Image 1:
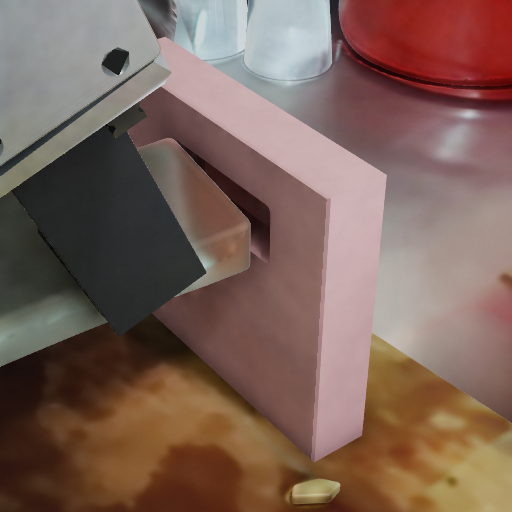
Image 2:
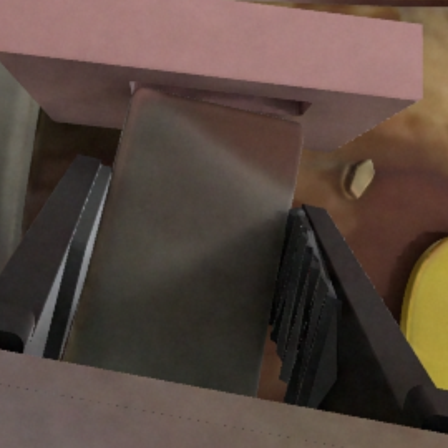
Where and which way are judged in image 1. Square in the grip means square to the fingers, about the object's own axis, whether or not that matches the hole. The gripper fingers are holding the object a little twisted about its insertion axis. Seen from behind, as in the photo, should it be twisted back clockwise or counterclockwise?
Counterclockwise
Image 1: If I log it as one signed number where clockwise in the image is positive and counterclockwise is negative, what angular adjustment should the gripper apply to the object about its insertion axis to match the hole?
-7°
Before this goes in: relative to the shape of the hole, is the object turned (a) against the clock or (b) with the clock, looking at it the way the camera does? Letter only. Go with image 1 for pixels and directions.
b
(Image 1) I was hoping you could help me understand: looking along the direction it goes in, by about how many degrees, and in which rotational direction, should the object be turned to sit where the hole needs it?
7° counterclockwise
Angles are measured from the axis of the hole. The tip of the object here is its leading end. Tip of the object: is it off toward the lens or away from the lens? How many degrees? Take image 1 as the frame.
Toward the lens, 7°
